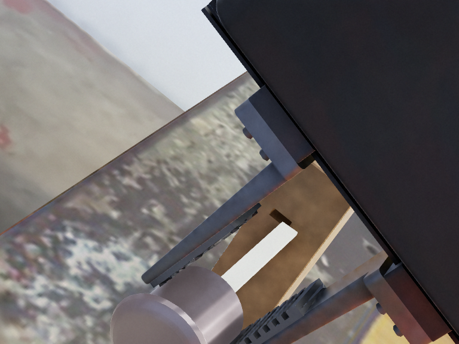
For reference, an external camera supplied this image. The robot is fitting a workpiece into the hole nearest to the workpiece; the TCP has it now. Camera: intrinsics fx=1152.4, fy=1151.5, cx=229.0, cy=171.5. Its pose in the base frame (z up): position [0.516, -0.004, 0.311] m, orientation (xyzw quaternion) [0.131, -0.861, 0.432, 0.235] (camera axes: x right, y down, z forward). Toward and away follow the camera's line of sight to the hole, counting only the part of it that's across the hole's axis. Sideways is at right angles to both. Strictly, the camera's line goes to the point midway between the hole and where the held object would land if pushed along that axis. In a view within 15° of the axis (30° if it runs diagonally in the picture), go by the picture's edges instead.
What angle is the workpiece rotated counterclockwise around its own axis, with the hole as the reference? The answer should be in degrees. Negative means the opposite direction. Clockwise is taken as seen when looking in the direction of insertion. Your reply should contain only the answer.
6

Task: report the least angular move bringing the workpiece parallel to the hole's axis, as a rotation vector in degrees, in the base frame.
[6, -3, 1]

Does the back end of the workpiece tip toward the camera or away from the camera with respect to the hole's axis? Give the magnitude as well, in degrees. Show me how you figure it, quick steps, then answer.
If it were straight, the workpiece would be seen about 32° from end-on
It's seen about 39° from end-on
Its back end leans 39 - 32 = 7° away from the camera, so its leading end points toward the camera
Final answer: away, 7 degrees

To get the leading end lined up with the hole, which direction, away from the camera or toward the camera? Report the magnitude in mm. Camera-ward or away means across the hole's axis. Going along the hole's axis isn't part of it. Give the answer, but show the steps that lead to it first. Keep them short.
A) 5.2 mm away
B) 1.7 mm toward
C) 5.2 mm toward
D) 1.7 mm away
Leading end at [289, 228], hole at [280, 218]
Gap along the axis ≈ 3.1 mm
Pushed straight in, it lands at [292, 225]
Its miss has a component of 3.9 px toward the camera
Scale that way ≈ 2.26 px/mm
Offset = 3.9 / 2.26 = 1.7 mm
Final answer: D

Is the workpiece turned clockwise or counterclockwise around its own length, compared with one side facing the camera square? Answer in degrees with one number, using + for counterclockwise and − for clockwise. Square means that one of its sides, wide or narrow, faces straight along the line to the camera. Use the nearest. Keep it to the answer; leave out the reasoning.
16

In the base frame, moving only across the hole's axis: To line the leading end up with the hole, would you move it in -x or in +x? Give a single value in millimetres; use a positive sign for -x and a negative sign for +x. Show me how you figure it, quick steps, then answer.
Move down in the image ≈ -5.1 mm, along [-0.88, 0.47, -0.11]
Move away from the camera ≈ 1.7 mm, along [0.10, -0.05, -0.99]
x: -5.1 × -0.88 + 1.7 × 0.1 = 4.7 mm
Final answer: -4.7

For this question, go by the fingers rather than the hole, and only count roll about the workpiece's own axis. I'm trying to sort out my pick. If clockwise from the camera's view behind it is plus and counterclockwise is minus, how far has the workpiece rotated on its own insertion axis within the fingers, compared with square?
-22°

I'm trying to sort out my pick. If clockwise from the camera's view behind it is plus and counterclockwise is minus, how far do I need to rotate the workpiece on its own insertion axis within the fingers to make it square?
22°
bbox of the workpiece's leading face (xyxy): [280, 221, 298, 235]
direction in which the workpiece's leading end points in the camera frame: [0.50, -0.39, 0.77]
